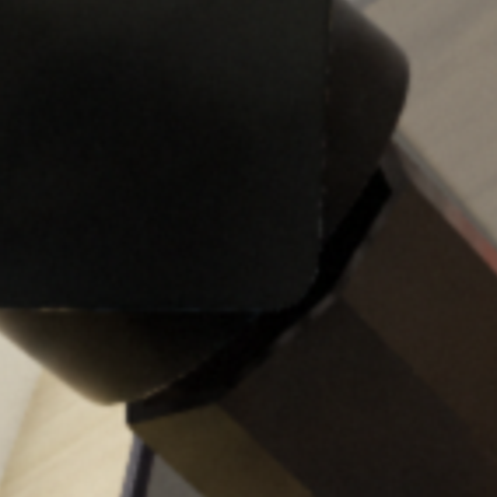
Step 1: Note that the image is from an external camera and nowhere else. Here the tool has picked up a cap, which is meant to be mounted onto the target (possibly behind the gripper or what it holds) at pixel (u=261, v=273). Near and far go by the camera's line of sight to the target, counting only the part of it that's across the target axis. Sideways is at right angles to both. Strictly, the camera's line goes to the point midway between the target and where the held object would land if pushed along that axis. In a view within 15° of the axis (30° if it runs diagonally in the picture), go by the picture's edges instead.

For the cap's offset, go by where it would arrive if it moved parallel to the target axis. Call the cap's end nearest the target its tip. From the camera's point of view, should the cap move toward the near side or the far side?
Toward the near side.
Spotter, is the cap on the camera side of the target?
No
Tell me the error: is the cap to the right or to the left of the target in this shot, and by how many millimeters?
To the right, 1.6 millimeters
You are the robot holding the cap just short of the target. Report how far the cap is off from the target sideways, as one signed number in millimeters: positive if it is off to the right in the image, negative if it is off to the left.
+1.6 mm
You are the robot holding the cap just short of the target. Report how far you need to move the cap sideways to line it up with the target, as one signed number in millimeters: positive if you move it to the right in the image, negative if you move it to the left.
-1.6 mm
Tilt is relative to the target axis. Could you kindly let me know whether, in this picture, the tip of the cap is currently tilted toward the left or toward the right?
The tip is tilted toward the right.
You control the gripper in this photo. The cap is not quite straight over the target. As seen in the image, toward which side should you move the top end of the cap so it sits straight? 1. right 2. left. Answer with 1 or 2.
1
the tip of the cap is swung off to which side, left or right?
right
